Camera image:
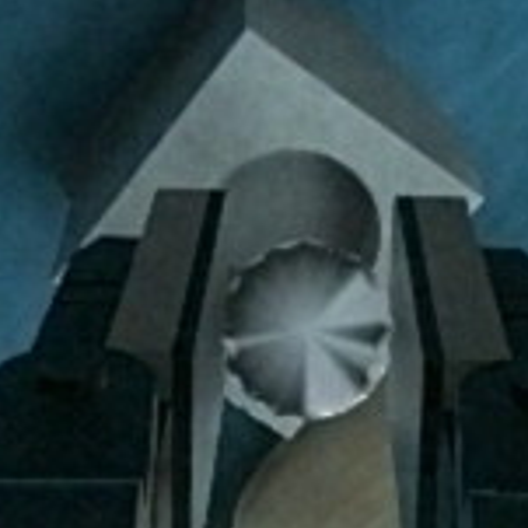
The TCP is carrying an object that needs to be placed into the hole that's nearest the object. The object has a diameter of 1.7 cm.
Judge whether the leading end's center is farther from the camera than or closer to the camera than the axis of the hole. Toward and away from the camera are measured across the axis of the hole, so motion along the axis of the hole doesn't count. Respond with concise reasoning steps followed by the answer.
Leading end at (308, 328), hole at (291, 235)
Gap along the axis ≈ 36.0 mm
Pushed straight in, it lands at (295, 199)
Its miss has a component of 35.5 px closer to the camera
Scale that way ≈ 7.75 px/mm
Offset = 35.5 / 7.75 = 4.6 mm
Answer: closer

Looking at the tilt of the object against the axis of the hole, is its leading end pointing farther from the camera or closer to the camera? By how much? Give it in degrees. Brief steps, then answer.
Leading end at (308, 328)
10 mm back along its center line: (307, 329)
If it were straight, that would be at (313, 374)
The difference has a component of 41.4 px closer to the camera
At about 9.9 px/mm, that's 41.4 / 9.9 = 4.2 mm
Its rear end leans asin(4.2 / 10) = 25° that way, so its leading end points farther from the camera
Answer: farther, 25°

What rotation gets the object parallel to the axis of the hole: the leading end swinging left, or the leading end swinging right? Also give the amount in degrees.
left, 1°
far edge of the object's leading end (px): (316, 416)
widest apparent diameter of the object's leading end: 175 px
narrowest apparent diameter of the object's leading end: 169 px
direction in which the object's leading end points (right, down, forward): [0.00, 0.22, 0.97]
